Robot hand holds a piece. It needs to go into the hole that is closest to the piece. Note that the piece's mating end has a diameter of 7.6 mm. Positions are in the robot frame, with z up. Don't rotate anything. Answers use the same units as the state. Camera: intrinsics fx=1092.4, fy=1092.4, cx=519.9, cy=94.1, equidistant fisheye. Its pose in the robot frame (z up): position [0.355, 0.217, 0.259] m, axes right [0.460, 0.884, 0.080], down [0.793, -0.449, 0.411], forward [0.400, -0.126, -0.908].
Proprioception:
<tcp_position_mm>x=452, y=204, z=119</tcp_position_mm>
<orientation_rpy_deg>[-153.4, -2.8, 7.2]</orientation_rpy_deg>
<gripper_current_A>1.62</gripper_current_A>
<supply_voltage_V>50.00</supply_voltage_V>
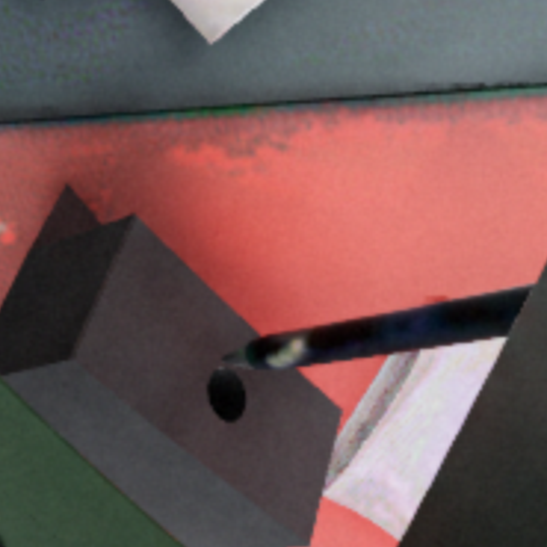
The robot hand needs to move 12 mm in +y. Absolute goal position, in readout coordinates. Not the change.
x=452, y=216, z=119

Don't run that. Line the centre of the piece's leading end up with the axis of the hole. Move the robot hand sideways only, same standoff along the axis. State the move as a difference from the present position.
x=8, y=-1, z=2
